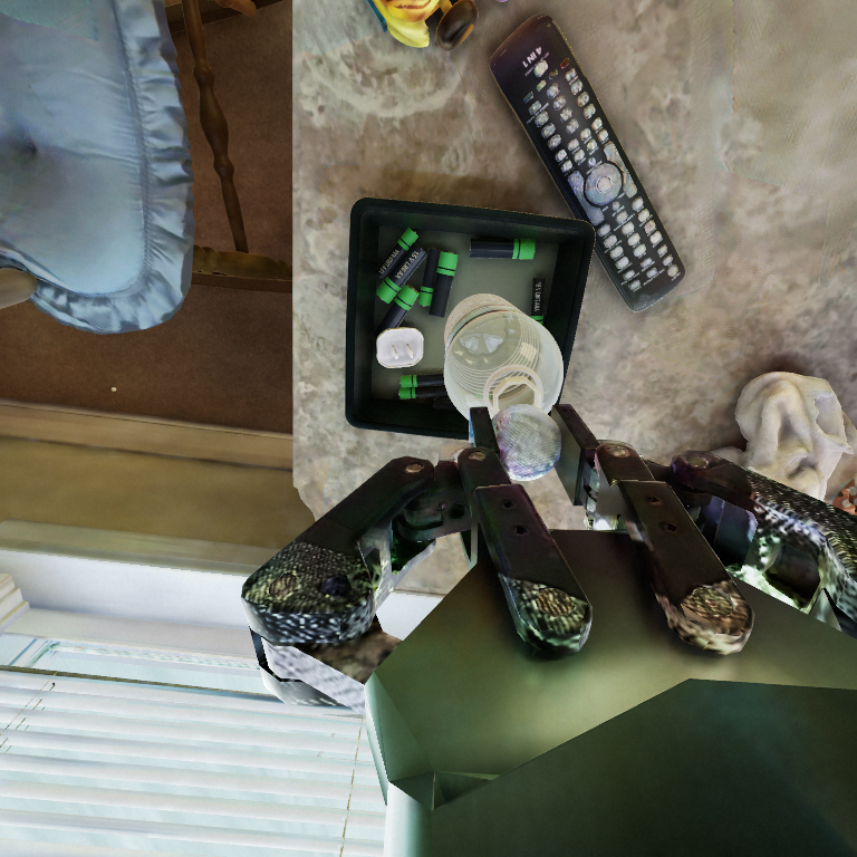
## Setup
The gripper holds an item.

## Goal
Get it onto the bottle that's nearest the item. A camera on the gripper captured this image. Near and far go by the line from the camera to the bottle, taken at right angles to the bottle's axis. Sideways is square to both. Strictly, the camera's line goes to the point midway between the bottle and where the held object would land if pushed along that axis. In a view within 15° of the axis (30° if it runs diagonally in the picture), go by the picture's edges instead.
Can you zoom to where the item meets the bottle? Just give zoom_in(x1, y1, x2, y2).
zoom_in(460, 340, 620, 500)
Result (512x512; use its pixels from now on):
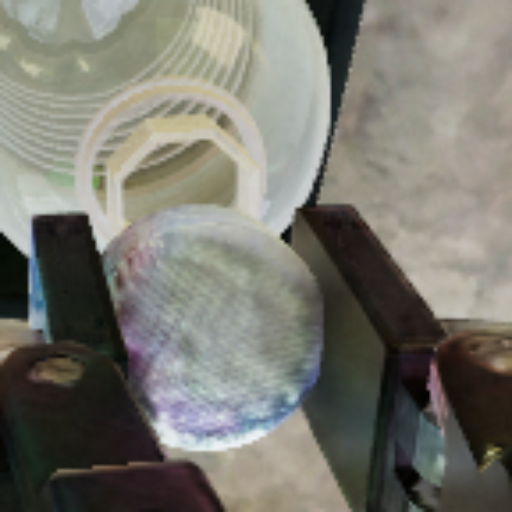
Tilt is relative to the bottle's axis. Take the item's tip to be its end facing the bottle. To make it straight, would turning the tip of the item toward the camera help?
Yes
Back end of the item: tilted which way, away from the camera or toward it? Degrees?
Toward the camera, 8°
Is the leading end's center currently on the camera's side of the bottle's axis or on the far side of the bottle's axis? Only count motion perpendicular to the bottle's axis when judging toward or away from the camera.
Far side
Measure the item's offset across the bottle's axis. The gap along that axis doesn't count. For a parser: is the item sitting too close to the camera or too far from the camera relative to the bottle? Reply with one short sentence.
It is too far from the camera.
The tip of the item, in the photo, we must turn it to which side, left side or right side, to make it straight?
right
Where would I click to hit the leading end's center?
(192, 317)
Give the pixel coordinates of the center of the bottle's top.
(184, 201)
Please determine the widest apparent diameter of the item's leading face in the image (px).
232
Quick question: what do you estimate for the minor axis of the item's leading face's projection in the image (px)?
219
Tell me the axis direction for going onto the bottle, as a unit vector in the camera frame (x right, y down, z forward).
[0.03, -0.38, 0.93]
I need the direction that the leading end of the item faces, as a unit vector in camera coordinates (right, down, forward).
[0.02, -0.22, 0.97]
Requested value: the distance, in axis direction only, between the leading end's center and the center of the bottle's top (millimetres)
33
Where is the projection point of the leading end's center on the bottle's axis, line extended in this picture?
(230, 293)
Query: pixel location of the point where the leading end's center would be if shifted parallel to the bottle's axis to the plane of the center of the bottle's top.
(153, 222)
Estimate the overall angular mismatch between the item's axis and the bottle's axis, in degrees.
9
